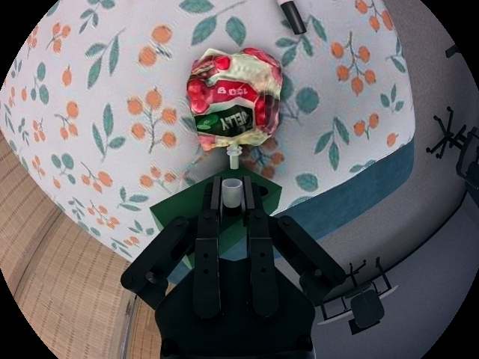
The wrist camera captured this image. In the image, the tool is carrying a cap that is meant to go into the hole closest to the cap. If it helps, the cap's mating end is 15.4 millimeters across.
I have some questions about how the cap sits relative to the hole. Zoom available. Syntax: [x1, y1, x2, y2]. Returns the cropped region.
[200, 150, 300, 250]
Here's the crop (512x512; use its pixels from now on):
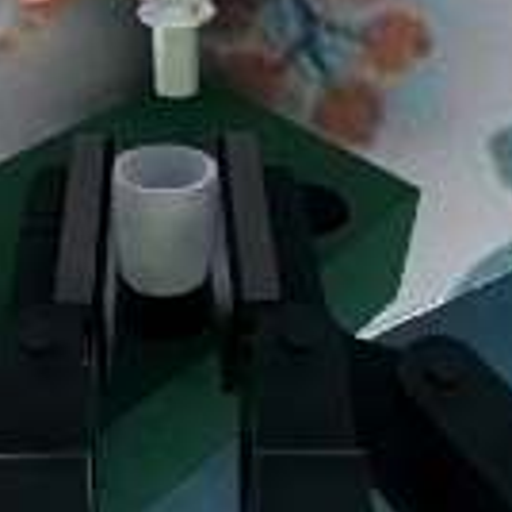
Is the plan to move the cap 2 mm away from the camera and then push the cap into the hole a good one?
Not yet. Tilt the cap's tail end 8° toward the camera, pivoting on its leading end. Then make that move, and push it straight in.
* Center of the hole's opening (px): (165, 307)
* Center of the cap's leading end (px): (164, 274)
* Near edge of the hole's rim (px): (164, 340)
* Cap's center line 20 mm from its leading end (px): (163, 167)
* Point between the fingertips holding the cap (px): (164, 204)
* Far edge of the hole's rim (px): (165, 275)
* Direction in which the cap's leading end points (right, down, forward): [-0.02, 0.89, 0.45]
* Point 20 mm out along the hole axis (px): (165, 217)
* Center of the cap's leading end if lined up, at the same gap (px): (165, 266)
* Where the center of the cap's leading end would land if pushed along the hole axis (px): (164, 315)
